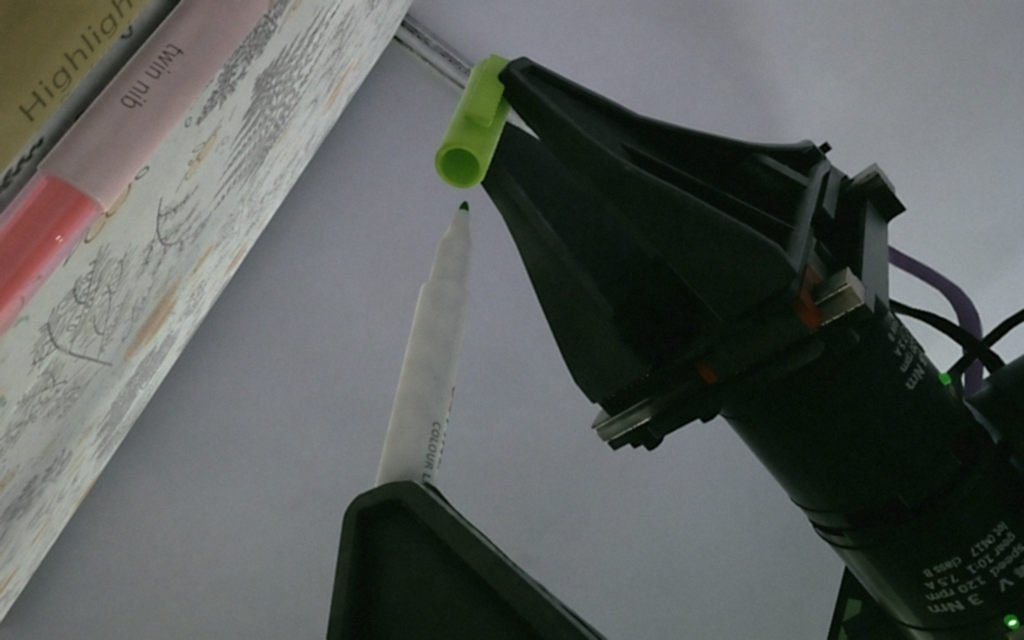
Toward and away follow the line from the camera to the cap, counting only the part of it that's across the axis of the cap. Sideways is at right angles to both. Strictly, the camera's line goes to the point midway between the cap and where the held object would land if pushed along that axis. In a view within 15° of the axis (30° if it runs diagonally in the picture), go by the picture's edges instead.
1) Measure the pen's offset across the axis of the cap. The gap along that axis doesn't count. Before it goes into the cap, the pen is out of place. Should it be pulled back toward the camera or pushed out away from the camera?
Pulled back
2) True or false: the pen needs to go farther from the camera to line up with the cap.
False
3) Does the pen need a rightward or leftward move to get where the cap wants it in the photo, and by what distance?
Leftward, 3.9 mm
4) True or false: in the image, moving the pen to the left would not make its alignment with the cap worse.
True
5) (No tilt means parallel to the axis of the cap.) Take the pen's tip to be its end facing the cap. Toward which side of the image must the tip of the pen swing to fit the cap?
Right
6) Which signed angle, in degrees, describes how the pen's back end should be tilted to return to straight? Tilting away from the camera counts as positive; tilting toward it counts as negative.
-16°
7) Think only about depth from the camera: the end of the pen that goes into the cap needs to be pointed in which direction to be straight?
Away from the camera
